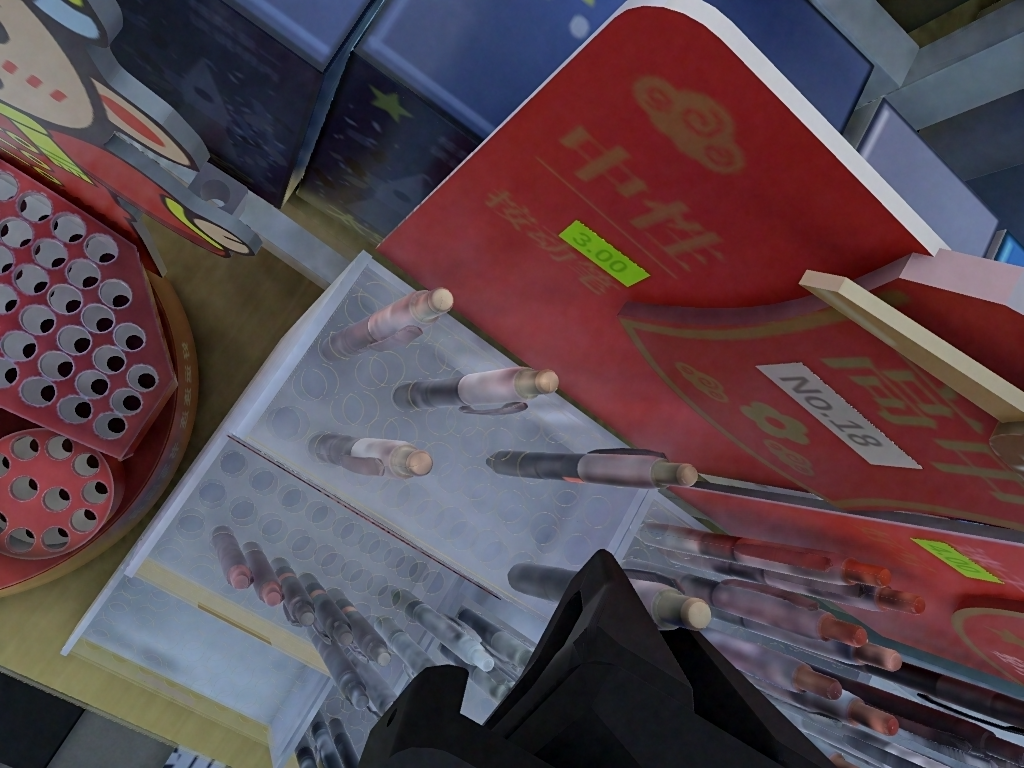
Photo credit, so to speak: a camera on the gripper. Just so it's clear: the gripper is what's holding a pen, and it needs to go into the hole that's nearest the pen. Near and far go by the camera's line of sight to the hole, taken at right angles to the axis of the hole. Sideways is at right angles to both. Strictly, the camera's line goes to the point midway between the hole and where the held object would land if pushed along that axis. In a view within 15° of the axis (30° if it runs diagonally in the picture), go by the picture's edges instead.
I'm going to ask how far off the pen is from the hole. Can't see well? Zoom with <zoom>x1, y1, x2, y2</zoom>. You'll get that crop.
<zoom>450, 510, 570, 630</zoom>
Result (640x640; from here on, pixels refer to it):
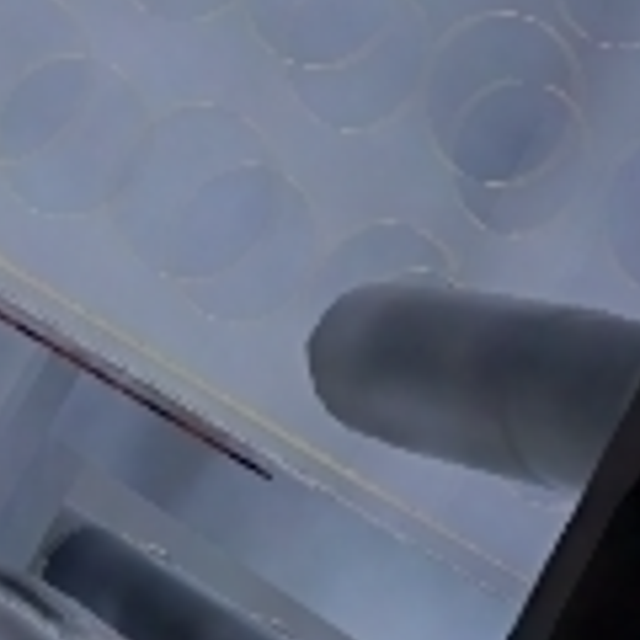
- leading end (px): [329, 348]
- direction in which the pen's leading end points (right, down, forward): [-0.26, 0.19, 0.95]
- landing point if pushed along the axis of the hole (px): [318, 341]
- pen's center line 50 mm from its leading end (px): [545, 394]
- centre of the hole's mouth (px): [388, 312]
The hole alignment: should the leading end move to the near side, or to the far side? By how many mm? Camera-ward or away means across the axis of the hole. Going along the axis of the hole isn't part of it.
far side, 4 mm
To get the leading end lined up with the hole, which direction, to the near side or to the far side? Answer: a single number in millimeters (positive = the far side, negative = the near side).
4
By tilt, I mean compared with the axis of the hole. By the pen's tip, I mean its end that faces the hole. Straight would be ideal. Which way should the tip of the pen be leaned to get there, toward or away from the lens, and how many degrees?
Toward the lens, 10°
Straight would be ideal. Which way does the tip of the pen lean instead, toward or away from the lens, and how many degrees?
Away from the lens, 10°
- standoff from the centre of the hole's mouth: 2 mm
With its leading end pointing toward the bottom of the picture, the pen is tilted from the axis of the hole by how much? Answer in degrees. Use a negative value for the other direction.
5
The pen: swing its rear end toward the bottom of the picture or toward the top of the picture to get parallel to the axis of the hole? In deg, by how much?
down, 5°
